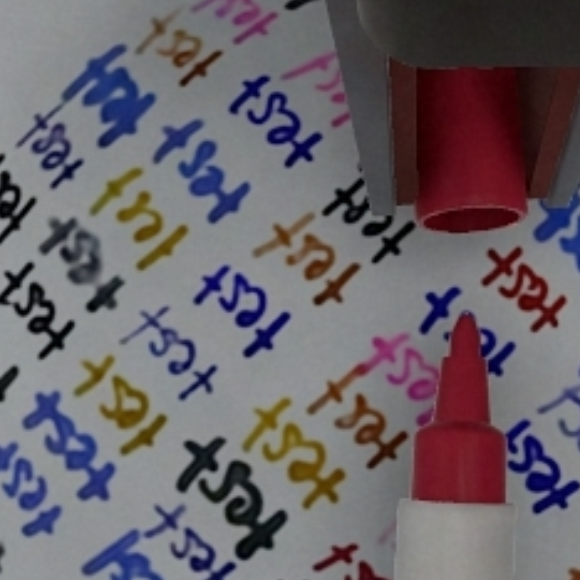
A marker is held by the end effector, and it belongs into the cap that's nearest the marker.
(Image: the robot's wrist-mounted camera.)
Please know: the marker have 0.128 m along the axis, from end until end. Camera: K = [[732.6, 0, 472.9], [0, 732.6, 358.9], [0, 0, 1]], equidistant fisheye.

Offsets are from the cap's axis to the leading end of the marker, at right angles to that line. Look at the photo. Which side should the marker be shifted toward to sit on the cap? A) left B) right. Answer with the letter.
B
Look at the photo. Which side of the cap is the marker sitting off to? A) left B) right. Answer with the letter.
A
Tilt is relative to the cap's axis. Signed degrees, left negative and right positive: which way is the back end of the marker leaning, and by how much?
-7°
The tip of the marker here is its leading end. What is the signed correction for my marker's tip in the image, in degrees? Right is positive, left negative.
-7°
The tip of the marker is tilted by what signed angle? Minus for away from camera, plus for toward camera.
-6°
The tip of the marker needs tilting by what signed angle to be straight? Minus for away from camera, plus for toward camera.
+6°
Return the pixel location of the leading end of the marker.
[466, 312]
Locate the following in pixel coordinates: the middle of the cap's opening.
[471, 220]
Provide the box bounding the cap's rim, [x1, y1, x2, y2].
[423, 207, 520, 232]
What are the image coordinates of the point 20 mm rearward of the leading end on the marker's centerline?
[460, 452]
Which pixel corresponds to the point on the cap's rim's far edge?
[472, 231]
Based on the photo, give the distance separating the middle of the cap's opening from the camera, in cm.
10.6 cm
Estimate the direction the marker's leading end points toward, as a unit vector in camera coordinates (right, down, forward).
[0.05, -0.99, 0.16]
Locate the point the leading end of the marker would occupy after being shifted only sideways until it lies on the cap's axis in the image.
[478, 310]
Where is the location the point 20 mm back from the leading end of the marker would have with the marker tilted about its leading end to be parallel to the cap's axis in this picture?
[476, 452]
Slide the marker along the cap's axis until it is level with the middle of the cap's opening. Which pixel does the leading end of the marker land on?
[460, 223]
